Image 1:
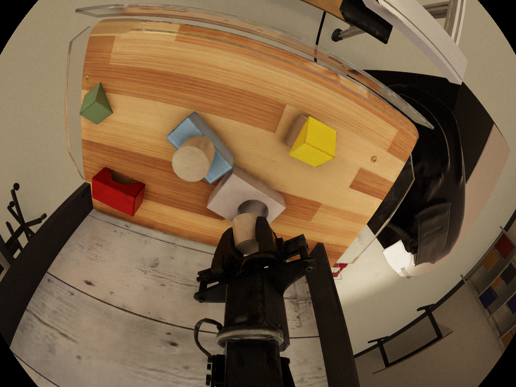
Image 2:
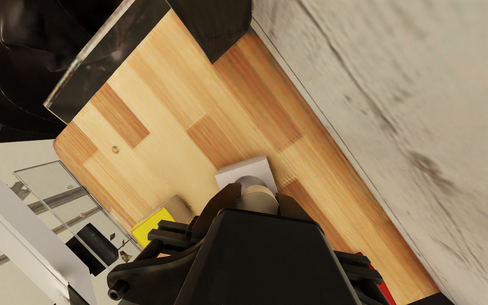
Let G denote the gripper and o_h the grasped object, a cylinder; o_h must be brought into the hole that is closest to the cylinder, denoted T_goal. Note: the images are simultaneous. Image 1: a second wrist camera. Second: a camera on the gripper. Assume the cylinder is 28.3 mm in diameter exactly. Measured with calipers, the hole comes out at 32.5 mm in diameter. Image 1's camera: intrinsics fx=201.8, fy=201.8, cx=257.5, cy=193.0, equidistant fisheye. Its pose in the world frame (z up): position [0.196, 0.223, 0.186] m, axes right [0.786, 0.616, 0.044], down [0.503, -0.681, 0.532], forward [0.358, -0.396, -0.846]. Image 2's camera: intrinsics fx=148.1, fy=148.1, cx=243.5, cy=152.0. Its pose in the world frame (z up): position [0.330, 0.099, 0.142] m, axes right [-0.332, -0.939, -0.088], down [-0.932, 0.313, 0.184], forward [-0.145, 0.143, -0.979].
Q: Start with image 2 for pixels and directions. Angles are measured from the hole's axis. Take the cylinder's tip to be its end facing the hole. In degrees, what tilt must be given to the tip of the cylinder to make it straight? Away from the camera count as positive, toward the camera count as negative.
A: -15.1°
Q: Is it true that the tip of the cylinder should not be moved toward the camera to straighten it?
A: No
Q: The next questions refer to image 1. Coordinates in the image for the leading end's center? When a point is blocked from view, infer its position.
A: (246, 221)
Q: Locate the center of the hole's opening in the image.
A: (252, 212)
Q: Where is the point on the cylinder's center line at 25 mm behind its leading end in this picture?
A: (249, 243)
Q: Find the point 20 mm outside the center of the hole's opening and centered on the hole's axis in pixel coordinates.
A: (253, 225)
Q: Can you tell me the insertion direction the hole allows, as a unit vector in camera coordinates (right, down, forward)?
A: [-0.04, -0.53, 0.85]
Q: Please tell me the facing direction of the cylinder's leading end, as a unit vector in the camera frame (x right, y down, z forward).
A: [-0.17, -0.70, 0.69]
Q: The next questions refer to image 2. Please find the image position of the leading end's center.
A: (257, 202)
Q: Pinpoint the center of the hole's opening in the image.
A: (249, 193)
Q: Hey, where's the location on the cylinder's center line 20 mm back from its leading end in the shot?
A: (257, 210)
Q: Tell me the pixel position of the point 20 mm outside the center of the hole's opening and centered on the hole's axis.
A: (248, 205)
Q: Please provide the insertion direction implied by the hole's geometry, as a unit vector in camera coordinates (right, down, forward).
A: [0.09, -0.18, 0.98]
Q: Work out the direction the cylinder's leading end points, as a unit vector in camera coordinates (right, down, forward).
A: [0.07, 0.08, 0.99]
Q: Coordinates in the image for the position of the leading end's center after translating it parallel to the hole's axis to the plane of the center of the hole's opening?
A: (257, 195)
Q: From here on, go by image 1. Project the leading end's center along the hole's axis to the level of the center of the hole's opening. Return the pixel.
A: (246, 214)
